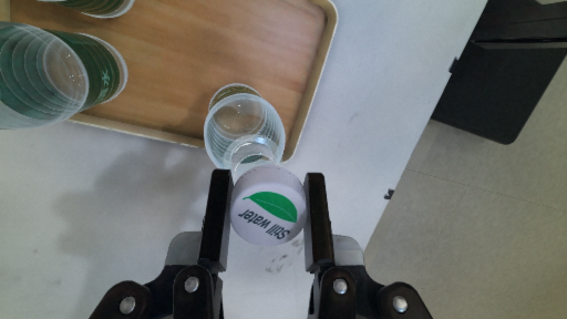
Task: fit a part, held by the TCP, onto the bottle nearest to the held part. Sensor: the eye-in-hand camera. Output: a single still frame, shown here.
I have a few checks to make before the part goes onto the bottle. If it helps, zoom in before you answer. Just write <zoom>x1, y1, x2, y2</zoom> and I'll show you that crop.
<zoom>230, 130, 350, 250</zoom>
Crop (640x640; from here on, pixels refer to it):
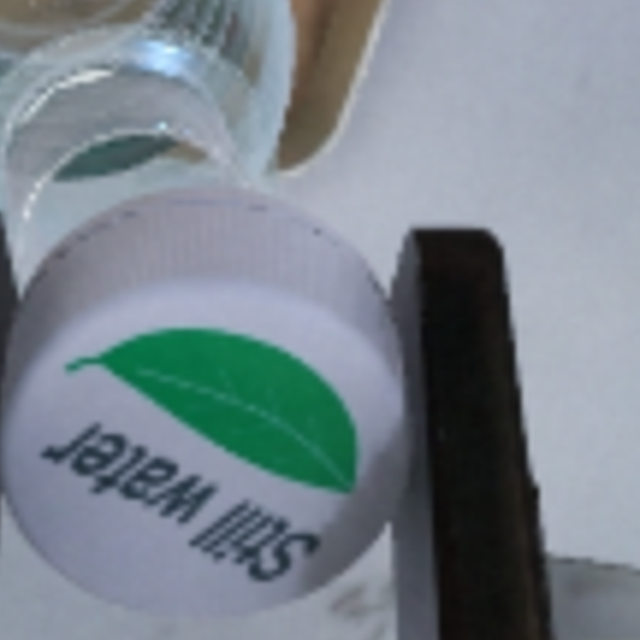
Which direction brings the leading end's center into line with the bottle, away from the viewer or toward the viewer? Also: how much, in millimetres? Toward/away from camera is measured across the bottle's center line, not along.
2 mm toward
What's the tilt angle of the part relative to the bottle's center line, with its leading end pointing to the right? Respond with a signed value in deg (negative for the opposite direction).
9
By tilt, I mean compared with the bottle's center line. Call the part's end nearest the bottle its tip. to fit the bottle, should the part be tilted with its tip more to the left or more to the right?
left
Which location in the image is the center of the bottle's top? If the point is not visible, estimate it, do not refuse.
(139, 238)
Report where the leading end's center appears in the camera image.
(204, 356)
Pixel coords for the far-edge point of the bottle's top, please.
(174, 344)
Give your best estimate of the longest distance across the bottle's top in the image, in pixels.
258
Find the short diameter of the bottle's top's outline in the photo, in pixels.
228
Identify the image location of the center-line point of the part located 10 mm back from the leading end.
(205, 423)
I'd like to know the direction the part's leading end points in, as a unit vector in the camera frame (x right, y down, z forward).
[-0.06, -0.40, 0.91]
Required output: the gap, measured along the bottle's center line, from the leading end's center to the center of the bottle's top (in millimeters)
23
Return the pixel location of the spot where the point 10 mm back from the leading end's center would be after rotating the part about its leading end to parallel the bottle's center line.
(225, 418)
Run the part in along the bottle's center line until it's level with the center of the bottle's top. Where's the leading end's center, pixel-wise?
(166, 245)
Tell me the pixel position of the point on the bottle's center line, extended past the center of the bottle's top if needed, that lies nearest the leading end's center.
(173, 349)
